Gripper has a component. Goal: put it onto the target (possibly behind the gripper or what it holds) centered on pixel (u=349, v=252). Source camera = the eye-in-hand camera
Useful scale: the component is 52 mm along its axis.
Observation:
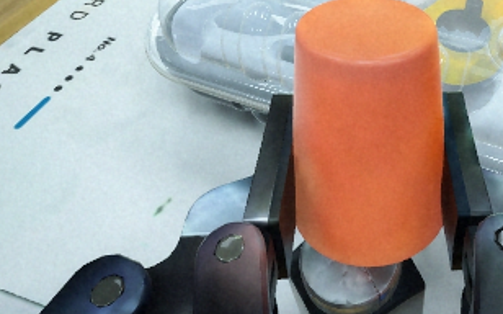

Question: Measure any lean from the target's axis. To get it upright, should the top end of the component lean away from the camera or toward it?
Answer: toward

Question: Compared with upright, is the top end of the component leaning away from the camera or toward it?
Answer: away

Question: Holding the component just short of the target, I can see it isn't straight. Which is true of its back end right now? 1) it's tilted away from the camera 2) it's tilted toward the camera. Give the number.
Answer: 1

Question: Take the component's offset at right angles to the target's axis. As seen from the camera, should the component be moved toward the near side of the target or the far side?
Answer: near

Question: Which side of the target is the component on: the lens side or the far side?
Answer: the far side

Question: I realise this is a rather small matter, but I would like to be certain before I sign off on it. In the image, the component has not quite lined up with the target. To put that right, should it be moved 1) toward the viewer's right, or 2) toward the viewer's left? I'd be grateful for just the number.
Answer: 2

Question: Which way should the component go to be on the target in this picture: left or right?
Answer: left

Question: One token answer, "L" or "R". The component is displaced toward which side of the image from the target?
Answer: R

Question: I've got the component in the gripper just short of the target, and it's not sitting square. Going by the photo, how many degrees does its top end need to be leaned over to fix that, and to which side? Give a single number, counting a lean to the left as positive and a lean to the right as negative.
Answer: 3°

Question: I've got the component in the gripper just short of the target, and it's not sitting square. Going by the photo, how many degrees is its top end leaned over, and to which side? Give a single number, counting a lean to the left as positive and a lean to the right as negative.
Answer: -3°

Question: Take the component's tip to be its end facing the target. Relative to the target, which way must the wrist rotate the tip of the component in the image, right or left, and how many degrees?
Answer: Right, 3 degrees
